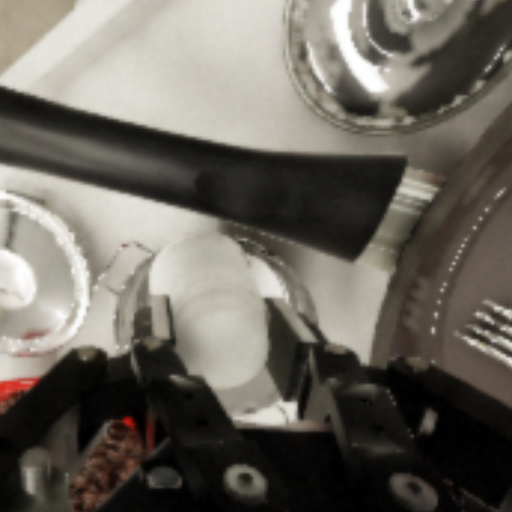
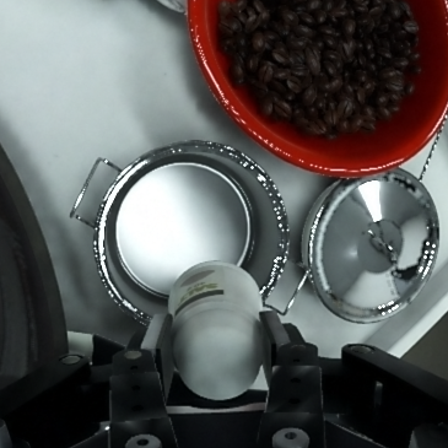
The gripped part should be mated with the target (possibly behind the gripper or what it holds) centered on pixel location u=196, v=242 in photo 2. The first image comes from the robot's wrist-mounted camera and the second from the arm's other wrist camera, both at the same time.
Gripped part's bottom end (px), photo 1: x=199, y=279
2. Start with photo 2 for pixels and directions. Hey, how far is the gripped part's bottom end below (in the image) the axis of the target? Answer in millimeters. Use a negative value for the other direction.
+30.9
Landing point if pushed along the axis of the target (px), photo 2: x=212, y=301
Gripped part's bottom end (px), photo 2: x=215, y=305
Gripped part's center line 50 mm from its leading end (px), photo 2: x=218, y=346
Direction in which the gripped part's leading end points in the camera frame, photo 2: [-0.08, -0.09, 0.99]
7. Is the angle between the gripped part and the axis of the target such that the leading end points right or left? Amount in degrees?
Right, 13°
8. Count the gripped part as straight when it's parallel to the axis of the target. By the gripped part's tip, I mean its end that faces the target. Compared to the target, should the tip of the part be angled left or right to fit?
Left.
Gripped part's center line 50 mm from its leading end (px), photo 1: x=215, y=329
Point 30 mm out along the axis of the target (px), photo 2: x=209, y=255
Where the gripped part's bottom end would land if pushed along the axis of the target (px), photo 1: x=200, y=275
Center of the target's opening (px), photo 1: x=208, y=335
